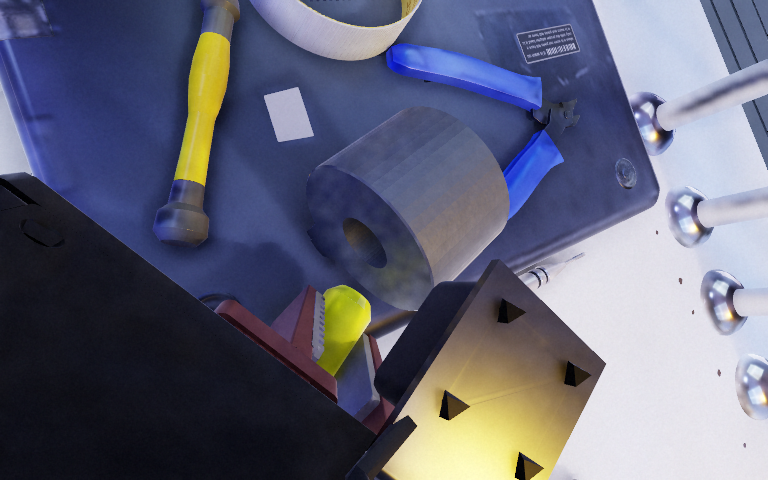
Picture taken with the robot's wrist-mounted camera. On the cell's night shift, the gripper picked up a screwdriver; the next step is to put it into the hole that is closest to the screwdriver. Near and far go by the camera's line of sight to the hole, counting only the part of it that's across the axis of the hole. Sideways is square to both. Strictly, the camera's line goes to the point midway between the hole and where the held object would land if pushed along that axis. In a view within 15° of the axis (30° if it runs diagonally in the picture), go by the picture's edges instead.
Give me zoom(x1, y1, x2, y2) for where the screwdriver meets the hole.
zoom(200, 170, 410, 380)
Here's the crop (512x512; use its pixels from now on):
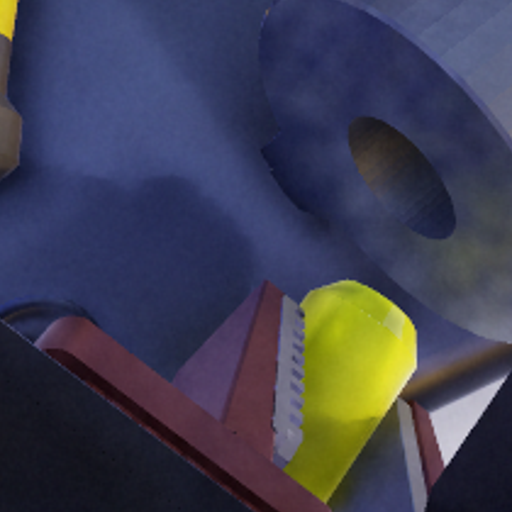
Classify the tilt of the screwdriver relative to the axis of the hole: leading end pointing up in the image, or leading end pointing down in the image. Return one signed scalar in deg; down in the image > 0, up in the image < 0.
-13
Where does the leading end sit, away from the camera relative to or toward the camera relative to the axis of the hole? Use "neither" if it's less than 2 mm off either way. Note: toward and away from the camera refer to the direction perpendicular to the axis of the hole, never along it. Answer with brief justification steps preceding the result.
Leading end at [377, 307], hole at [400, 179]
Gap along the axis ≈ 9.6 mm
Pushed straight in, it lands at [423, 266]
Its miss has a component of 39.1 px away from the camera
Scale that way ≈ 2.81 px/mm
Offset = 39.1 / 2.81 = 13.9 mm
=> away
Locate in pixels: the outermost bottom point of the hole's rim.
[449, 237]
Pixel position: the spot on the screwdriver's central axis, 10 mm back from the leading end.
[338, 363]
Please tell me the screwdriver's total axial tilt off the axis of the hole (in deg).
13 degrees
